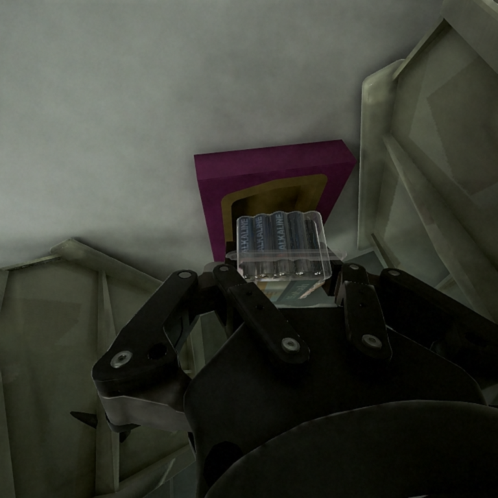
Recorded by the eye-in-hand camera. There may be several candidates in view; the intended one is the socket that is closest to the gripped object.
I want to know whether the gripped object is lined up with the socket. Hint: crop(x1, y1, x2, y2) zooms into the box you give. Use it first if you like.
crop(170, 130, 370, 330)
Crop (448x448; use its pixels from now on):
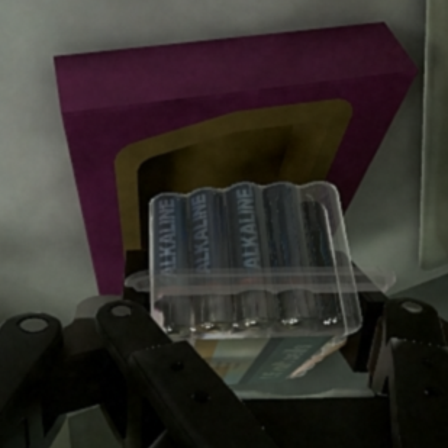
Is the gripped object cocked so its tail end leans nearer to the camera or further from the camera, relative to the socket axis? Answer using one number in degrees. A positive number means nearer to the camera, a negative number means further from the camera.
-4
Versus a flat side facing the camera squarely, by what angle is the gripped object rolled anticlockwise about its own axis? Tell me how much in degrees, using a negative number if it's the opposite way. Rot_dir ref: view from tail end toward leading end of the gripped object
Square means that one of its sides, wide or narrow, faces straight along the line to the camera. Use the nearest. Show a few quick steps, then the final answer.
Across its leading end, its midline runs from (151, 234) to (310, 233)
Square to the camera, that would run from (152, 241) to (313, 226)
So it's rolled about 9° clockwise
Answer: -9
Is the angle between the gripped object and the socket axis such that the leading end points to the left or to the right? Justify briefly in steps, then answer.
Leading end at (231, 234)
30 mm back along its center line: (238, 318)
If it were straight, that would be at (257, 311)
The difference has a component of 20.2 px to the left
At about 3.22 px/mm, that's 20.2 / 3.22 = 6.3 mm
Its tail end leans asin(6.3 / 30) = 12° that way, so its leading end points to the right
Answer: right
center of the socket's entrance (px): (222, 207)
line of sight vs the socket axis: 54°
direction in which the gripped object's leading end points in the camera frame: [-0.03, -0.91, 0.41]
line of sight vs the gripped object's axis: 63°
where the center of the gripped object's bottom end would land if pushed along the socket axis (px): (222, 205)
